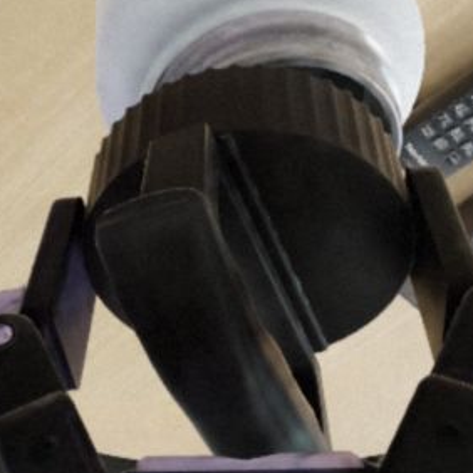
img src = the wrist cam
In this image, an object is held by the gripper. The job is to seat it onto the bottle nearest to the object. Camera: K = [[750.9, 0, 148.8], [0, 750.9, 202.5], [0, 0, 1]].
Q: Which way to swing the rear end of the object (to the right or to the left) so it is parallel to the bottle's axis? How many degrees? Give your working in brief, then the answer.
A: Leading end at [242, 194]
50 mm back along its center line: [251, 382]
If it were straight, that would be at [281, 380]
The difference has a component of 29.2 px to the left
At about 5.69 px/mm, that's 29.2 / 5.69 = 5.1 mm
Its rear end leans asin(5.1 / 50) = 6° that way, so its leading end points to the right
So: 6° right
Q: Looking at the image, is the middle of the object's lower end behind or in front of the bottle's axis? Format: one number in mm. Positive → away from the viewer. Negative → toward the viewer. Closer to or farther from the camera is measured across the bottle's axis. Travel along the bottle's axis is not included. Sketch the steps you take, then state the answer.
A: Leading end at [242, 194], bottle at [281, 162]
Gap along the axis ≈ 13.0 mm
Pushed straight on, it lands at [235, 158]
Its miss has a component of 14.6 px toward the viewer
Scale that way ≈ 3.21 px/mm
Offset = 14.6 / 3.21 = 4.5 mm
So: -4.5
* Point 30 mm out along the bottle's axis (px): [306, 251]
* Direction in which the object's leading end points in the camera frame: [0.06, -0.67, 0.74]
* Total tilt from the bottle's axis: 6°
